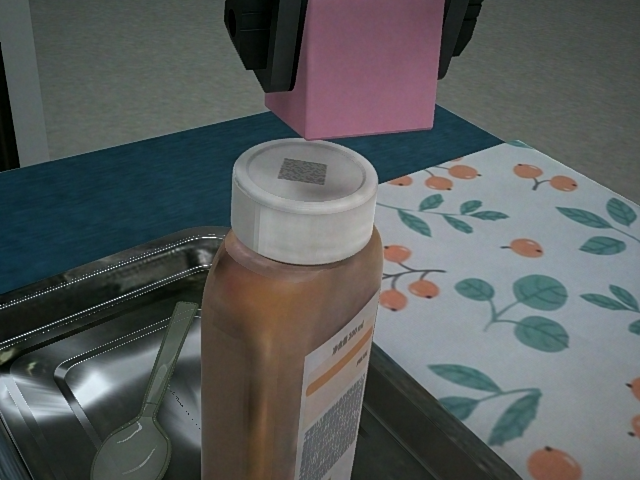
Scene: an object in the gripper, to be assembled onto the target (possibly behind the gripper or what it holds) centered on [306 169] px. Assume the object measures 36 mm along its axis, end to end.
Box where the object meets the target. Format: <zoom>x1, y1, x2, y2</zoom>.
<zoom>190, 0, 580, 390</zoom>
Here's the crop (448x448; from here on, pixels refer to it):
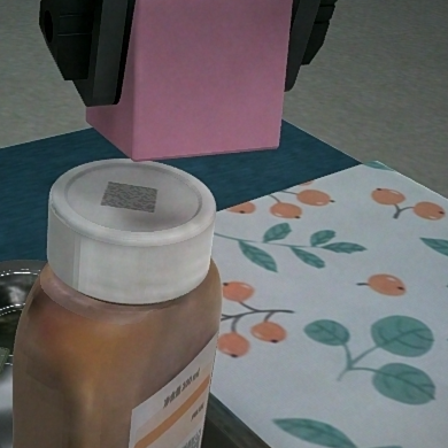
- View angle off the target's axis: 61°
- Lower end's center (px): [180, 135]
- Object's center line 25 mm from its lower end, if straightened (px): [192, 28]
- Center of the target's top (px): [133, 195]
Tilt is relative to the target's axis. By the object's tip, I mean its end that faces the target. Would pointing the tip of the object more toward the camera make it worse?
Yes
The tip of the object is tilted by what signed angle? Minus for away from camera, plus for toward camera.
+9°
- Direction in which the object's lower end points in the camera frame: [-0.03, 0.91, 0.42]
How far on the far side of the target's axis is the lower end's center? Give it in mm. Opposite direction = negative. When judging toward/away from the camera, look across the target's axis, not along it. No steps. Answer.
-2.6
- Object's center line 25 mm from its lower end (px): [185, 22]
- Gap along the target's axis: 18.2 mm
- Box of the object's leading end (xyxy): [84, 112, 283, 163]
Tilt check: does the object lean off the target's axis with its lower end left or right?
Right
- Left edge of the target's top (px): [49, 186]
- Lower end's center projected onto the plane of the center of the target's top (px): [172, 204]
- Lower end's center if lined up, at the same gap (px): [139, 126]
